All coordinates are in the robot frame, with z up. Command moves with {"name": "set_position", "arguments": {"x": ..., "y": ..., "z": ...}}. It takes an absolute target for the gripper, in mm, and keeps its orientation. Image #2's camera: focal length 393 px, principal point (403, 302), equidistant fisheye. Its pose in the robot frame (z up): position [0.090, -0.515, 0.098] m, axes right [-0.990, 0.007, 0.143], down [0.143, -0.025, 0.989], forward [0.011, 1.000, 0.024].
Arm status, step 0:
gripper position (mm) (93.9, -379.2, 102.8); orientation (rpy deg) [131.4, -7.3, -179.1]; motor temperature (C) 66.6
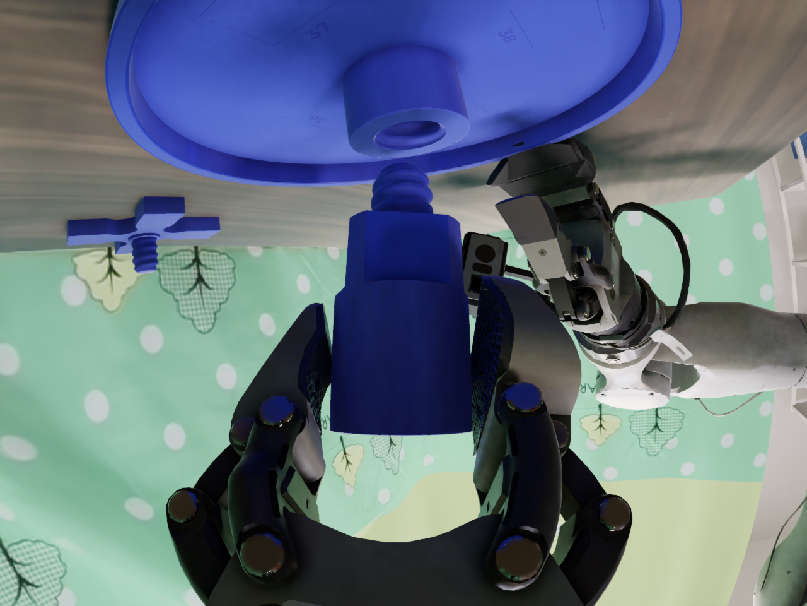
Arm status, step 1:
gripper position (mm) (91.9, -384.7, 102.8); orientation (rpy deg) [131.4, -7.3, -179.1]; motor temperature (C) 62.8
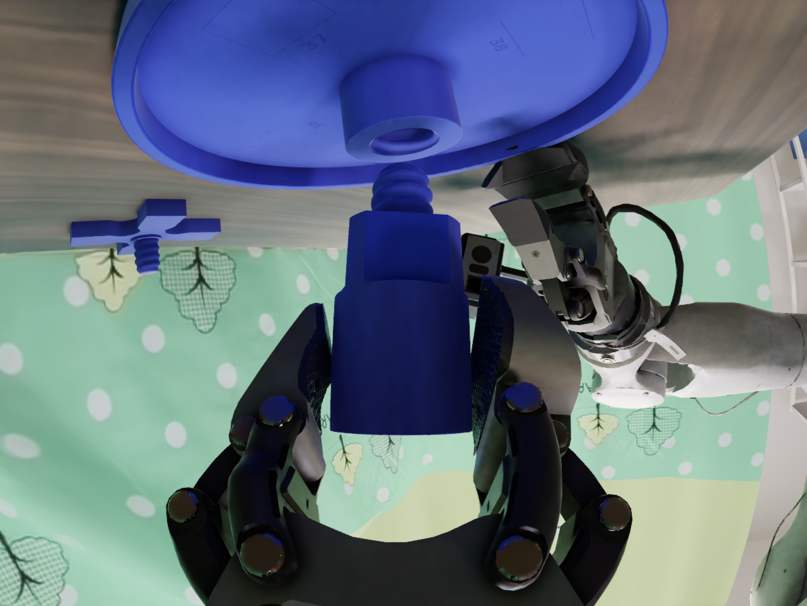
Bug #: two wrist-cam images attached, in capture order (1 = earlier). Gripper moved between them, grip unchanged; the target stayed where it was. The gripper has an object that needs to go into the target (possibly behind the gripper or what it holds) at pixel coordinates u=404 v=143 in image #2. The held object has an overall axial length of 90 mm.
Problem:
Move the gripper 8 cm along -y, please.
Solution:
{"name": "set_position", "arguments": {"x": 91.9, "y": -464.7, "z": 102.8}}
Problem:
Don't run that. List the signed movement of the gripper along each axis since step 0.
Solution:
(-2.0, -5.5, 0.0)
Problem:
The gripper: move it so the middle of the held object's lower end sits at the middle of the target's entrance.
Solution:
{"name": "set_position", "arguments": {"x": 89.1, "y": -388.3, "z": 91.4}}
